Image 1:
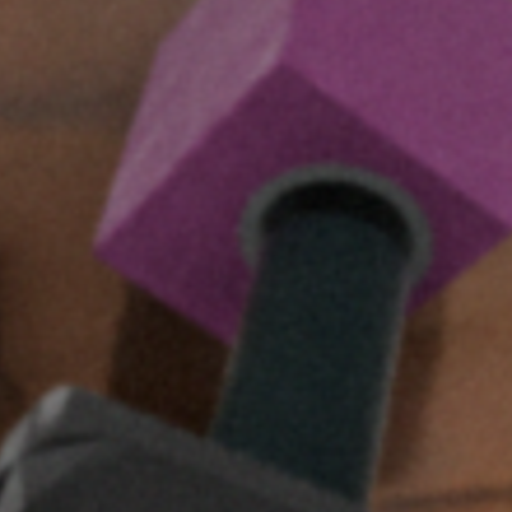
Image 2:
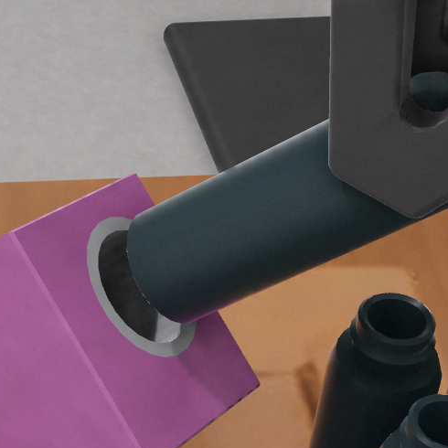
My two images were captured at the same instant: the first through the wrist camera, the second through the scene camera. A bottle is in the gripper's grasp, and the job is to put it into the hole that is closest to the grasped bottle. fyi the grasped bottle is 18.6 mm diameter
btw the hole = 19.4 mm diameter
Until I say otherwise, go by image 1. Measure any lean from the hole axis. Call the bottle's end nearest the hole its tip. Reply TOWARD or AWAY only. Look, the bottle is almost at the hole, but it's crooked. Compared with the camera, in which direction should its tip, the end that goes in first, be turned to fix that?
AWAY

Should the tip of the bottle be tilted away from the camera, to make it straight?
Yes

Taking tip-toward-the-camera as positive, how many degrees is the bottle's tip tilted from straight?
4 degrees

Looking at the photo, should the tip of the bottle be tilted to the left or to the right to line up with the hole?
To the left.

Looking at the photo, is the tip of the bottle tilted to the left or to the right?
To the right.
